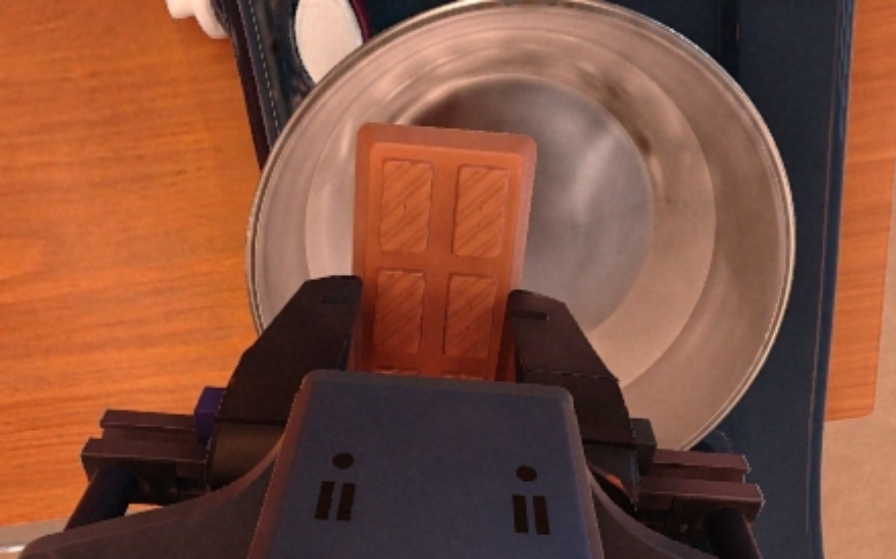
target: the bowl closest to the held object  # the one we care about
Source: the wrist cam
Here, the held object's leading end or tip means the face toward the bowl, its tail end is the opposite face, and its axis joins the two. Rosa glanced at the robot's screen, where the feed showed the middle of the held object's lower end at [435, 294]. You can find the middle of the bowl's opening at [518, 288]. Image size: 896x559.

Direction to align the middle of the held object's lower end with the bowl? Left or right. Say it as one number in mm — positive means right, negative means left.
17.8
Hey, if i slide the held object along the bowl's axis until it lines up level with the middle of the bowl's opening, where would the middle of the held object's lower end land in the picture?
[435, 285]
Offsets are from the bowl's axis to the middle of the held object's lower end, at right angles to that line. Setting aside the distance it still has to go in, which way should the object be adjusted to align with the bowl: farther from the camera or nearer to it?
Farther
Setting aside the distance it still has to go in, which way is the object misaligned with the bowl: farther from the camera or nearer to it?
Nearer
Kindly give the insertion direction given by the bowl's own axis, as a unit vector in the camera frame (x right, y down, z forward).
[0.00, -0.40, 0.92]
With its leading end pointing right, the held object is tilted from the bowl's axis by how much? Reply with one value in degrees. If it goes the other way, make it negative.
-1
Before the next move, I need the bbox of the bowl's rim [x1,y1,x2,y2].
[260, 8, 784, 498]
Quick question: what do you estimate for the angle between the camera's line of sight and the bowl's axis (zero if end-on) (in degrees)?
21
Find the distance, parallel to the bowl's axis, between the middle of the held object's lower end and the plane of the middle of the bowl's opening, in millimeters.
5.5 mm
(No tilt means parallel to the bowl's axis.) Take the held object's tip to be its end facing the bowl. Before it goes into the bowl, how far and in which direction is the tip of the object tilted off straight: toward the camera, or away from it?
2° away from the camera
